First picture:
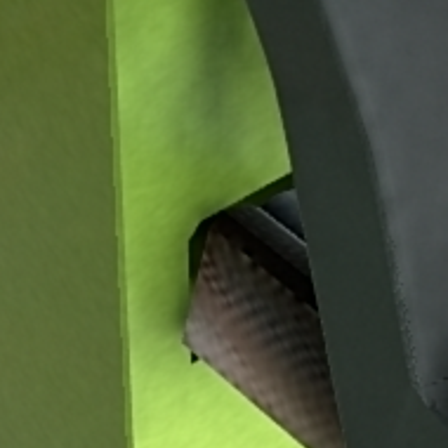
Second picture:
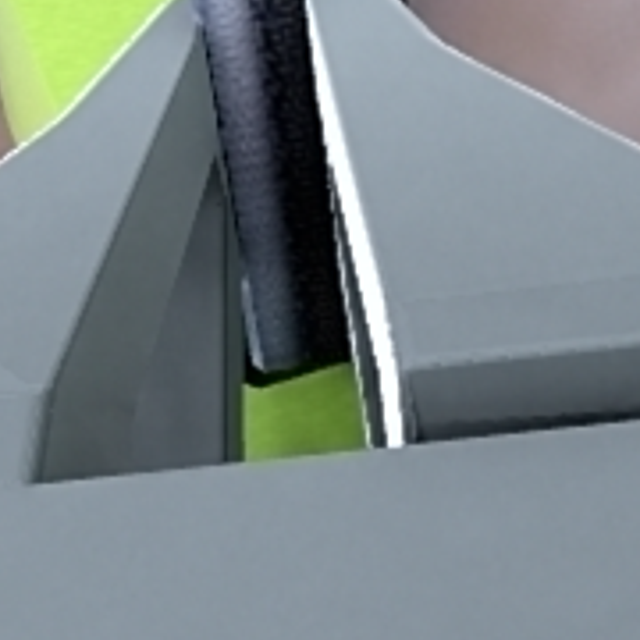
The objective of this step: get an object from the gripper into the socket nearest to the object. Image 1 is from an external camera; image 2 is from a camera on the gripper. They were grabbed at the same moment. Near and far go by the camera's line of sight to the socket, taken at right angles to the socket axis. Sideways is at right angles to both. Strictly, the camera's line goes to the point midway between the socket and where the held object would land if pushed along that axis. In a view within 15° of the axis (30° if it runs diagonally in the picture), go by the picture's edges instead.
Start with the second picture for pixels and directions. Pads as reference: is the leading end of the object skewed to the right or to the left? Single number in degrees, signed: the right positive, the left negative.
0
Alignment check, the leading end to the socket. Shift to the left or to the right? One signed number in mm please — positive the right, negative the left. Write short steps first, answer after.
Leading end at x=304, y=320, socket at x=284, y=321
Gap along the axis ≈ 1.2 mm
Pushed straight in, it lands at x=306, y=330
Its miss has a component of 20.7 px to the right
Scale that way ≈ 11.36 px/mm
Offset = 20.7 / 11.36 = 1.8 mm
Answer: -1.8
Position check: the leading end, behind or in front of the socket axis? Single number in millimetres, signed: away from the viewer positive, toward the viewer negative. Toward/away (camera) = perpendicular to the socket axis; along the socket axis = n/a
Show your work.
The second picture: leading end at x=304, y=320, socket at x=284, y=321
The first picture: leading end at x=245, y=263, socket at x=250, y=263
Let g be the gap along the axis, d the offset away from the second picture's camera, and s the offset to the right in the second picture
s ≈ 1.8 mm
In the second picture it looks -0.1 mm out along the axis: 0.75 g + 0.66 d = -0.1
In the first picture it looks 0.3 mm across the axis (down is positive): 0.69 d + 0.72 s = 0.3
Solving: g = 1.1 mm, d = -1.4 mm
Answer: -1.4
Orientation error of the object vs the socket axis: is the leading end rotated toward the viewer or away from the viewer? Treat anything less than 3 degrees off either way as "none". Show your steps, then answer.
If it were straight, the object would be seen about 48° from end-on
It's seen about 47° from end-on
Its rear end leans 48 - 47 = 1° toward the viewer, so its leading end points away from the viewer
Answer: none
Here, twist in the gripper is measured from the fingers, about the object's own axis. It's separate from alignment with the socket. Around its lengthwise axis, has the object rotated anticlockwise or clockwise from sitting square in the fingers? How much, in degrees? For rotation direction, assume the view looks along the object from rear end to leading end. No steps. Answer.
0 degrees
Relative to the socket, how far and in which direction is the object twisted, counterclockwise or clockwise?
It's twisted 16° clockwise.
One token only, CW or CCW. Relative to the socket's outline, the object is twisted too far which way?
CW
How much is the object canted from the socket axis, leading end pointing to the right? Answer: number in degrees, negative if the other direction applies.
1
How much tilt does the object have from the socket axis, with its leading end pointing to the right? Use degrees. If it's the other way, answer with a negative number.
1
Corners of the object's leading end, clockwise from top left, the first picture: x=213, y=212, x=309, y=184, x=275, y=312, x=181, y=342
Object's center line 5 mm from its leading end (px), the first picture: x=290, y=301
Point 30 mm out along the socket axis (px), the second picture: x=244, y=39
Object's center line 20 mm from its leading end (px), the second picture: x=278, y=141
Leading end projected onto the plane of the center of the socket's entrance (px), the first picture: x=235, y=254
